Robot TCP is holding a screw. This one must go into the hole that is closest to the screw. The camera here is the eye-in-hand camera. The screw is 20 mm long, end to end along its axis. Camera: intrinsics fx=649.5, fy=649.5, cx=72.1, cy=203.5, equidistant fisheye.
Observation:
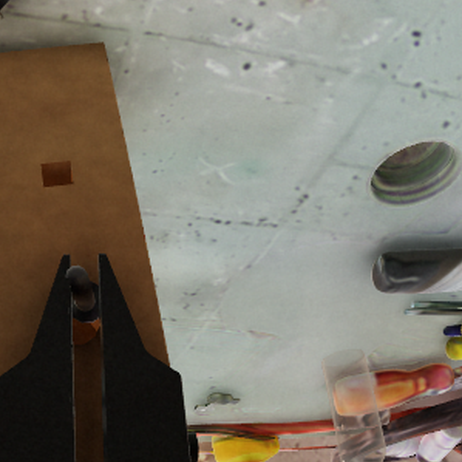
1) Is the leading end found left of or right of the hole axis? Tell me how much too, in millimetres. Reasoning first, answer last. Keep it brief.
Leading end at (85, 303), hole at (74, 320)
Gap along the axis ≈ 4.1 mm
Pushed straight in, it lands at (85, 311)
Its miss has a component of 12.2 px right
Scale that way ≈ 4.43 px/mm
Offset = 12.2 / 4.43 = 2.8 mm
=> Right, 2.8 mm
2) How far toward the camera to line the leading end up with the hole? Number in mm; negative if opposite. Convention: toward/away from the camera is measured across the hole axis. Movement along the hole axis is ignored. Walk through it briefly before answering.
Leading end at (85, 303), hole at (74, 320)
Gap along the axis ≈ 4.1 mm
Pushed straight in, it lands at (85, 311)
Its miss has a component of 7.5 px away from the camera
Scale that way ≈ 3.96 px/mm
Offset = 7.5 / 3.96 = 1.9 mm
=> 1.9
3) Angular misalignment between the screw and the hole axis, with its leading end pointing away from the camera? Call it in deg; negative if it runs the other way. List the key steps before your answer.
If it were straight, the screw would be seen about 27° from end-on
It's seen about 14° from end-on
Its rear end leans 27 - 14 = 13° toward the camera, so its leading end points away from the camera
=> 13
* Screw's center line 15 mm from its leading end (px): (84, 285)
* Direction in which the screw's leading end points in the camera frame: [0.04, 0.39, 0.92]
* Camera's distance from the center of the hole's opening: 14.7 cm
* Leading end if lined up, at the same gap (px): (73, 312)
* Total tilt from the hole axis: 13 degrees
